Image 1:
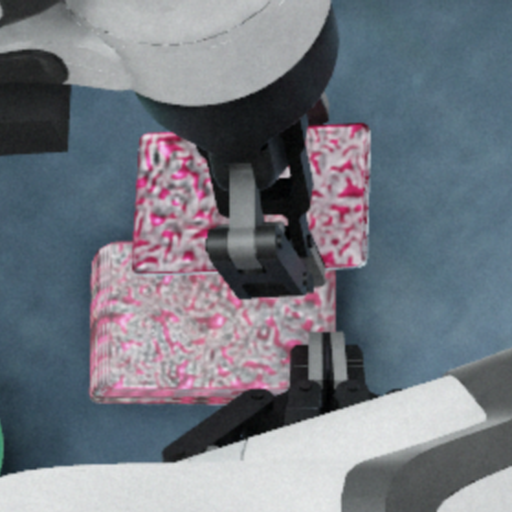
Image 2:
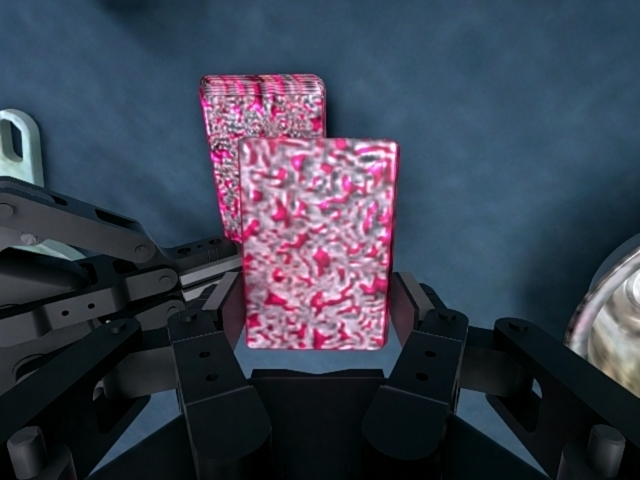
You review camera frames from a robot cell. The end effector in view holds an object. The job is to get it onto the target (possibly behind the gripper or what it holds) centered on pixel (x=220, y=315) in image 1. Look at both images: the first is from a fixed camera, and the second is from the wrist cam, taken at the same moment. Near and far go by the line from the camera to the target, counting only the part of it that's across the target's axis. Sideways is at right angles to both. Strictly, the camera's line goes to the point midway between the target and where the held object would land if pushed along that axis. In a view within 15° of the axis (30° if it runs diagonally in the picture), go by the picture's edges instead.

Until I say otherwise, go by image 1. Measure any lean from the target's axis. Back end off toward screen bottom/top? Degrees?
Toward screen top, 9°

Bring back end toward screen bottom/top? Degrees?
Toward screen bottom, 9°

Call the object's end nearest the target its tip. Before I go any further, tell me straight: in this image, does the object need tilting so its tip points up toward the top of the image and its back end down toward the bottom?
Yes

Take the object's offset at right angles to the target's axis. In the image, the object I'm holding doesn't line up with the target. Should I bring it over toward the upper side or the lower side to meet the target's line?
lower

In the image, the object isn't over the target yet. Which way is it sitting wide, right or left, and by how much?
Right, 11.9 mm

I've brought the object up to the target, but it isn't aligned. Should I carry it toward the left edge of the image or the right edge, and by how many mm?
The left edge, 11.9 mm

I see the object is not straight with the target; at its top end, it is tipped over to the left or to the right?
It is tipped to the left.
